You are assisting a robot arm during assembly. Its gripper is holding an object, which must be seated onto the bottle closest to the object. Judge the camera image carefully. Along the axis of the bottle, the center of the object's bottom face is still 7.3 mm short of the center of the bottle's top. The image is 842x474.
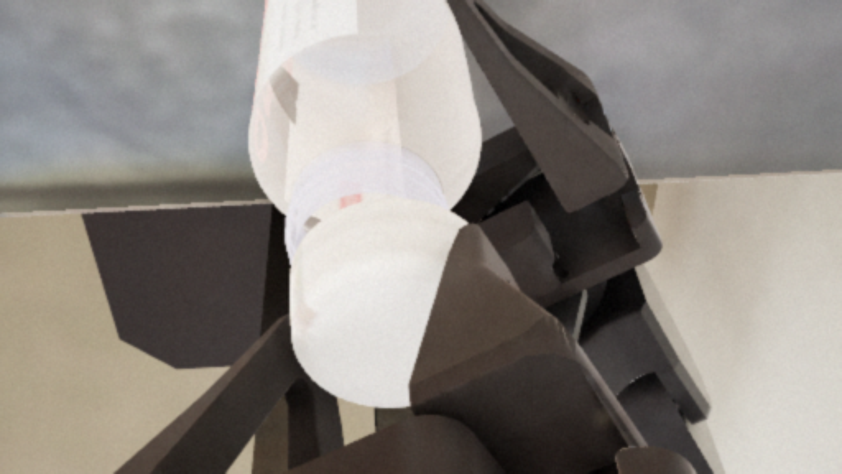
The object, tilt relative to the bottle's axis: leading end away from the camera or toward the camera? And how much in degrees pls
away, 0.6°
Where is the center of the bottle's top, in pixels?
(369, 253)
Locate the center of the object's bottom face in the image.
(391, 274)
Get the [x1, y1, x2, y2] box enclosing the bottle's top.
[289, 189, 450, 311]
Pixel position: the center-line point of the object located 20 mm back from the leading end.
(395, 342)
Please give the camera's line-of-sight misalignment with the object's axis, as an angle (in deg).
41.0°
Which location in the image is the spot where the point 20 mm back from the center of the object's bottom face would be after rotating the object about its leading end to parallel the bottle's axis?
(395, 343)
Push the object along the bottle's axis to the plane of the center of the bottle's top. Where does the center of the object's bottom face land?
(389, 252)
